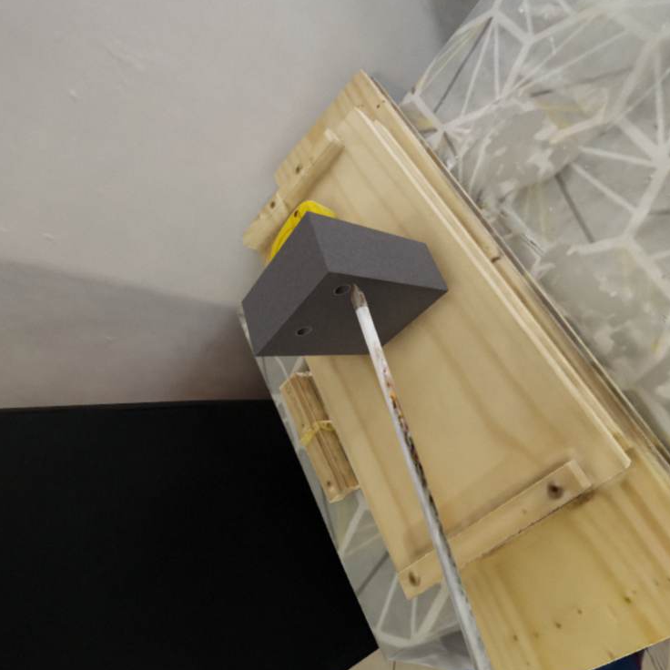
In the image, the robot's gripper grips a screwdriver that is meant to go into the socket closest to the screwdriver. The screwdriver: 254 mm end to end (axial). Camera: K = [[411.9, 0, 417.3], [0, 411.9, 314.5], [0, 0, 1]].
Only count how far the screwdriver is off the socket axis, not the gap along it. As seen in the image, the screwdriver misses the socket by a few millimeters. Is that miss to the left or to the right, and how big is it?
To the right, 5.1 mm
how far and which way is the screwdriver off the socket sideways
5.1 mm right
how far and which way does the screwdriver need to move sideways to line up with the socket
5.1 mm left
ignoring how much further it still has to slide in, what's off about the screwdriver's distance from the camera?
it's too close
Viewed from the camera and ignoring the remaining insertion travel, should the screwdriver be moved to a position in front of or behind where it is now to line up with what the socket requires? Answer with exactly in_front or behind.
behind
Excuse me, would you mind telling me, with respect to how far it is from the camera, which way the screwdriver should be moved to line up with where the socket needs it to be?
Farther from the camera
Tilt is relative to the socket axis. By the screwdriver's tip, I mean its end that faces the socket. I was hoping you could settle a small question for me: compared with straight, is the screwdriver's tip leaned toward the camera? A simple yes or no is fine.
No
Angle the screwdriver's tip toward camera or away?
toward
